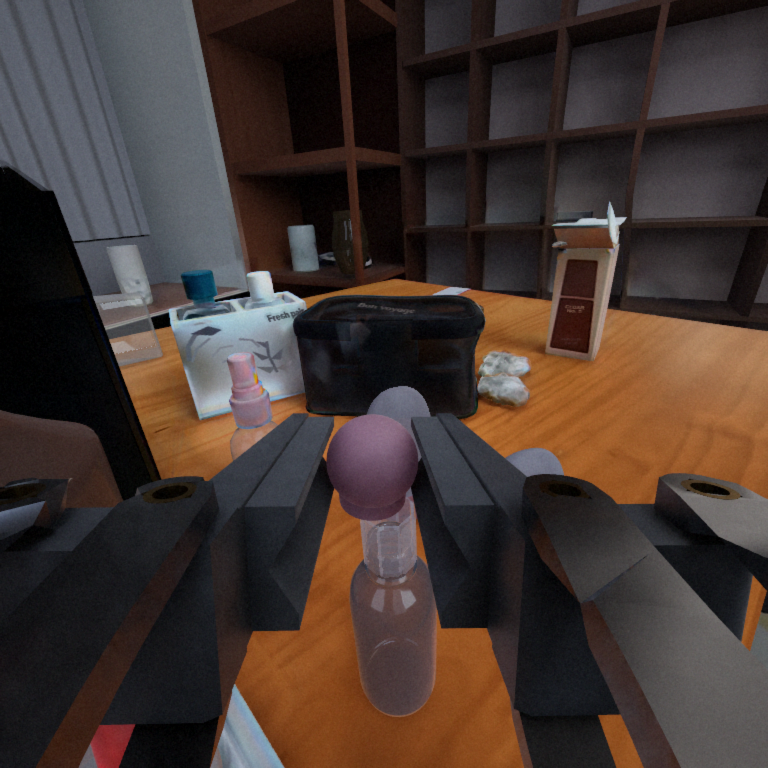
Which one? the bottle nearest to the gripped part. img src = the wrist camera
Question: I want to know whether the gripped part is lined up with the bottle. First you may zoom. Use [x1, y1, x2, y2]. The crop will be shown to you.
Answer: [310, 390, 530, 610]
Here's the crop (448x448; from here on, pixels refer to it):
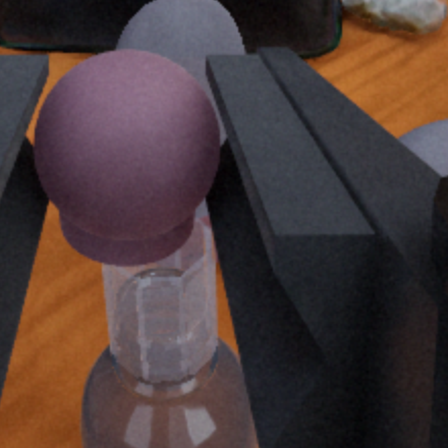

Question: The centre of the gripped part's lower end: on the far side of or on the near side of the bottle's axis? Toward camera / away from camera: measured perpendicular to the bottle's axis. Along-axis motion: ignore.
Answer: Near side

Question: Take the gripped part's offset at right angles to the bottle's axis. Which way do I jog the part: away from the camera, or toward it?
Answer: away

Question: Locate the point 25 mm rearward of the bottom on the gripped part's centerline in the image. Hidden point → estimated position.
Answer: [127, 66]

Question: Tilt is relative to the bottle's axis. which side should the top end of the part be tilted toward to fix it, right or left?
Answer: left

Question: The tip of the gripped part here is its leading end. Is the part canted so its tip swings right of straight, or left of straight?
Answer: Left

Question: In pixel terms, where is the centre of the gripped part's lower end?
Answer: [127, 217]

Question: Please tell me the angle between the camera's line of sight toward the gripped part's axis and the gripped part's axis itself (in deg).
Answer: 49 degrees

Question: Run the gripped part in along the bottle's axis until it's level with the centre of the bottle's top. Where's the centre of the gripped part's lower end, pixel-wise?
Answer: [132, 276]

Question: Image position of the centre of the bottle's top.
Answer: [157, 241]

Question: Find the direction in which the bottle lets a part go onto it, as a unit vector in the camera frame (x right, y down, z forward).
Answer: [0.05, 0.90, 0.43]

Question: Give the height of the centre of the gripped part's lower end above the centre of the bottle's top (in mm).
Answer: 11 mm
